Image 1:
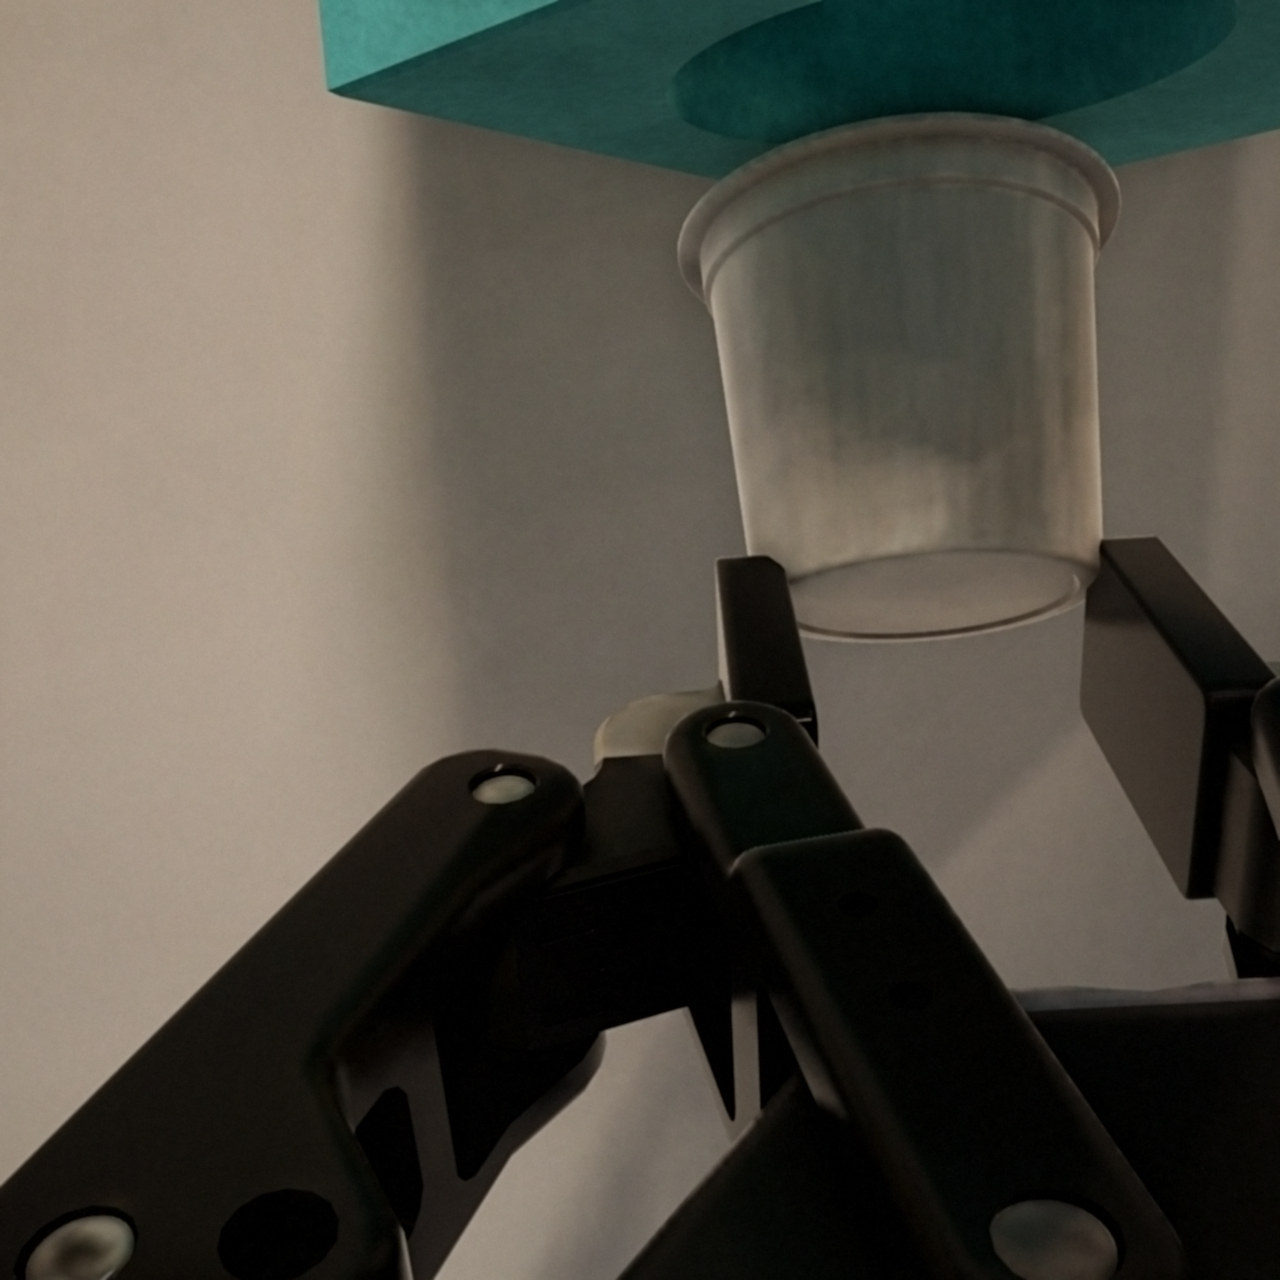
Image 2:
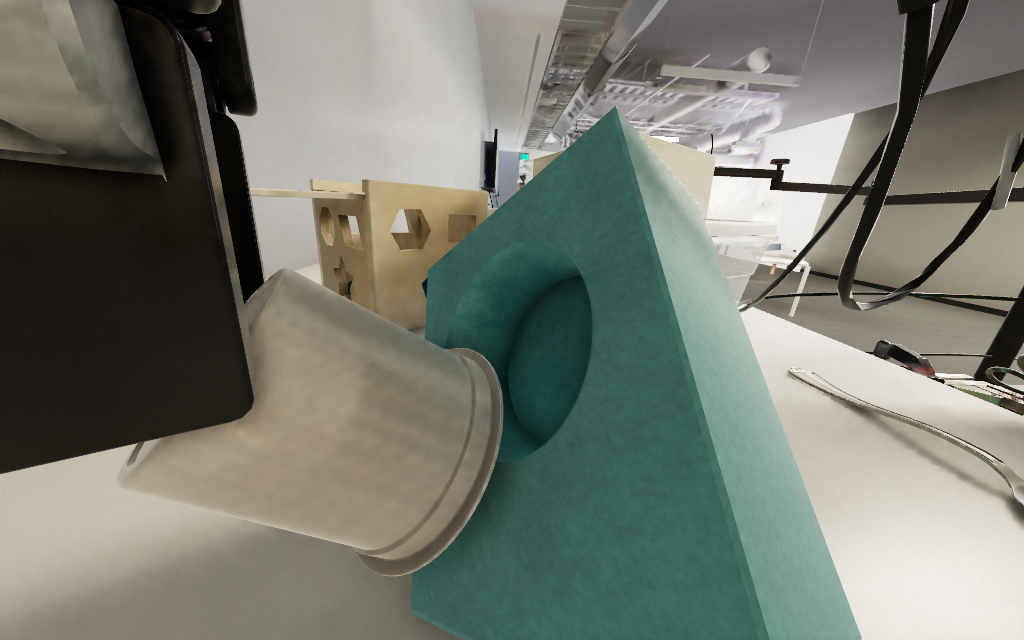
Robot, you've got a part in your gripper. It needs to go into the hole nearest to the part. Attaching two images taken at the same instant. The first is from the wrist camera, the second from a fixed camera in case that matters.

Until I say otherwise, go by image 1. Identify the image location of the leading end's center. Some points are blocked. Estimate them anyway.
(894, 238)

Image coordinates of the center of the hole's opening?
(942, 69)

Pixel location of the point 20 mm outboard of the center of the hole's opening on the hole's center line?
(956, 277)

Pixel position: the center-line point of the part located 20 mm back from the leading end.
(908, 397)

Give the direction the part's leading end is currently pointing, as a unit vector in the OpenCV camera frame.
[-0.04, -0.97, 0.25]

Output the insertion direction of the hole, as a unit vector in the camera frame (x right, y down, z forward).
[-0.08, -0.99, -0.06]

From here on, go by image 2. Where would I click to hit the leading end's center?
(421, 443)

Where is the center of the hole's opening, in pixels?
(500, 344)

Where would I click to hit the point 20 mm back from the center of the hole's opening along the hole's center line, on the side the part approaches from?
(428, 326)

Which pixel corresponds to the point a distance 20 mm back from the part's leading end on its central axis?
(345, 413)

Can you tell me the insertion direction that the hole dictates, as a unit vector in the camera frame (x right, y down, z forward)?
[0.74, 0.24, 0.63]

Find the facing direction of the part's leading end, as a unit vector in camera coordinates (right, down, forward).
[0.61, 0.52, 0.60]

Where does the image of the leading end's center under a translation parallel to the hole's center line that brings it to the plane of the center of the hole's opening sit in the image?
(458, 443)

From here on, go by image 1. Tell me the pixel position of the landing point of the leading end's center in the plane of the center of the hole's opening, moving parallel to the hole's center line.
(887, 145)

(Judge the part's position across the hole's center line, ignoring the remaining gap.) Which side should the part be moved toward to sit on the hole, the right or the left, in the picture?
right

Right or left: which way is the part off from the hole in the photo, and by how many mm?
Left, 6.2 mm

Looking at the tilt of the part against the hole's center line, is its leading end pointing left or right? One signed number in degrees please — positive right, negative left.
-1

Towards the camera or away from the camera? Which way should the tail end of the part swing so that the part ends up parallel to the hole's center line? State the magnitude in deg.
18 degrees away

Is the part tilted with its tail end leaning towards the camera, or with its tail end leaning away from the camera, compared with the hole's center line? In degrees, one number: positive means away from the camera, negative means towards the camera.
-18

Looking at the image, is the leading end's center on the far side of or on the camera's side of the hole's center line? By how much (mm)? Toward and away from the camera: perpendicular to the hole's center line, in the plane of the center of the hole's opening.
27.6 mm to the far side

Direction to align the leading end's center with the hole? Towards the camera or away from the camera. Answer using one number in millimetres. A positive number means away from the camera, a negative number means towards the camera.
-27.6

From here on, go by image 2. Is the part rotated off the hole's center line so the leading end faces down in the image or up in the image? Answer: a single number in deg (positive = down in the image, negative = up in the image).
18

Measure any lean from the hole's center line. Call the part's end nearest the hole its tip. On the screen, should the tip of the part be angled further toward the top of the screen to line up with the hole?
Yes

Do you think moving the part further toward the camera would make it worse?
No

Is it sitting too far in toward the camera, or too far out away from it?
Too far out away from it
